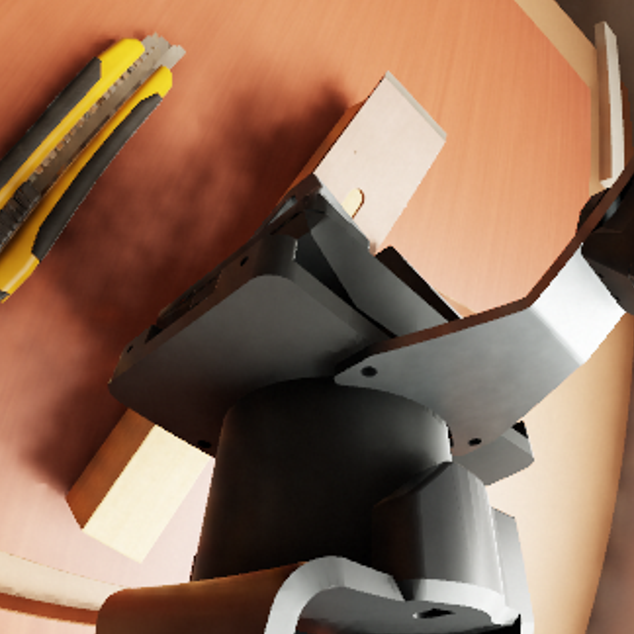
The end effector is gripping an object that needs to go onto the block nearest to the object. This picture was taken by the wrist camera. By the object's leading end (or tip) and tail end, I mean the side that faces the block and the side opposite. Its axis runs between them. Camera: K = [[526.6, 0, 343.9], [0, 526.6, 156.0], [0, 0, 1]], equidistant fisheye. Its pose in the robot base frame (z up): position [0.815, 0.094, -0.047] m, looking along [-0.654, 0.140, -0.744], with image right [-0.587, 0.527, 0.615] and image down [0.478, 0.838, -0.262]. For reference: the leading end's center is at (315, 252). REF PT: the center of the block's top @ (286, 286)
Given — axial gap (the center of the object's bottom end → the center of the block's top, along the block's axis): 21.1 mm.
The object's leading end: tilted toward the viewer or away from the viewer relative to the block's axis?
away

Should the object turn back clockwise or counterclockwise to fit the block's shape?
clockwise

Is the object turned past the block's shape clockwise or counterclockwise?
counterclockwise

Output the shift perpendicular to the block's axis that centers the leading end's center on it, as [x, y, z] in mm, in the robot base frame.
[8.3, 9.0, 0.0]

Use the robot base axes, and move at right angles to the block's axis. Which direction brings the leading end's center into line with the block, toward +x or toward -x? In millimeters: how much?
8.3 mm +x

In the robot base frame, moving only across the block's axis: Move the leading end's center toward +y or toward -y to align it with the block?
+y

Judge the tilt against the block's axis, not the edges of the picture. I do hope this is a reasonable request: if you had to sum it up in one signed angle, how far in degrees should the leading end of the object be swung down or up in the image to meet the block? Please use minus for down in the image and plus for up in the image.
-10°

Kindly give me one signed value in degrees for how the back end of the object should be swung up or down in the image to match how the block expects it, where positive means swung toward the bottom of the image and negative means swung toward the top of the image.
-10°

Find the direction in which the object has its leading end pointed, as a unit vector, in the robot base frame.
[-0.23, -0.06, -0.97]
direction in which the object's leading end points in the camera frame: [-0.49, 0.09, 0.86]
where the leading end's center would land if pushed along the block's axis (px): (287, 258)
